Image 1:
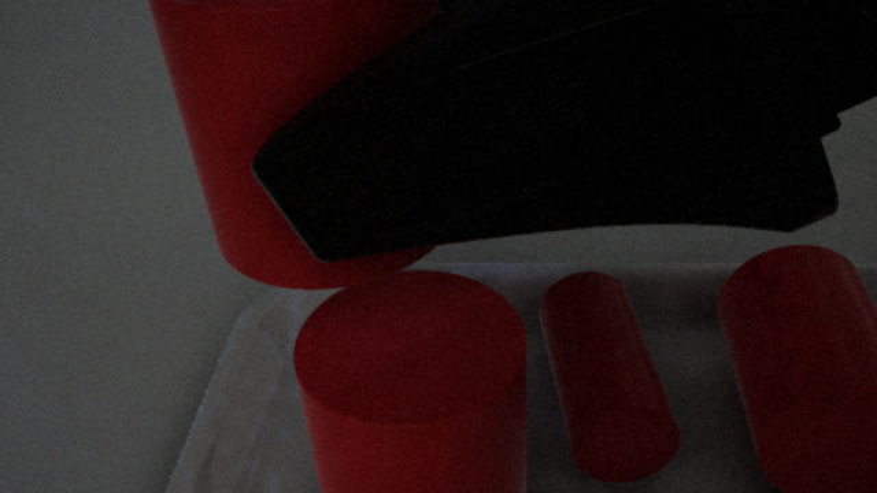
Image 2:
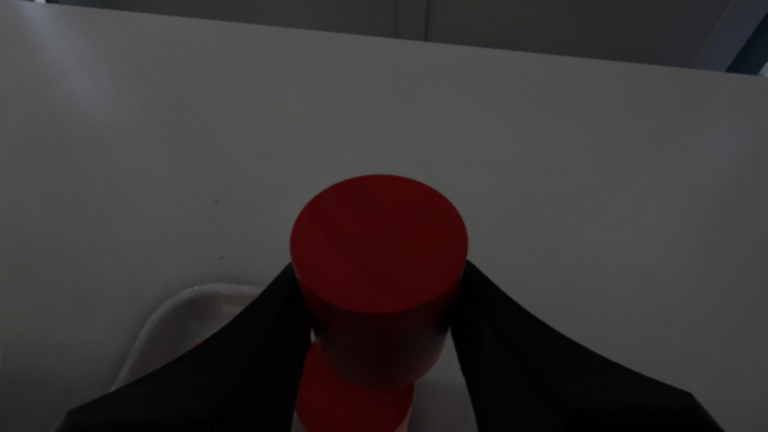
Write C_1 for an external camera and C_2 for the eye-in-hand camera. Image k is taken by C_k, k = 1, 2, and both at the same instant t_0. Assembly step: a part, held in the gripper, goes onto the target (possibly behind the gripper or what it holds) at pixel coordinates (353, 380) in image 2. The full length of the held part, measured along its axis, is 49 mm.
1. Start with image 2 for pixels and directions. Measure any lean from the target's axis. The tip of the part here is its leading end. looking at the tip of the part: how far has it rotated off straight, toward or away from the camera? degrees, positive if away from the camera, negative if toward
-2°
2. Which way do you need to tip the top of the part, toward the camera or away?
toward
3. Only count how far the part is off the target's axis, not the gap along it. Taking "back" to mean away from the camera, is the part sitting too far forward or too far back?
too far back
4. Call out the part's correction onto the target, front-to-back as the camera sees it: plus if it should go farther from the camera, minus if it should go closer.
-10.6 mm
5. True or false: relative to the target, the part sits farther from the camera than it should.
True
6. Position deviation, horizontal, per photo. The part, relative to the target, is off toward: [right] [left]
Right
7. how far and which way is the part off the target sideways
11.8 mm right
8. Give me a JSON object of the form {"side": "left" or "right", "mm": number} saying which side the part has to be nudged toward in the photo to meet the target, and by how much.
{"side": "left", "mm": 11.8}
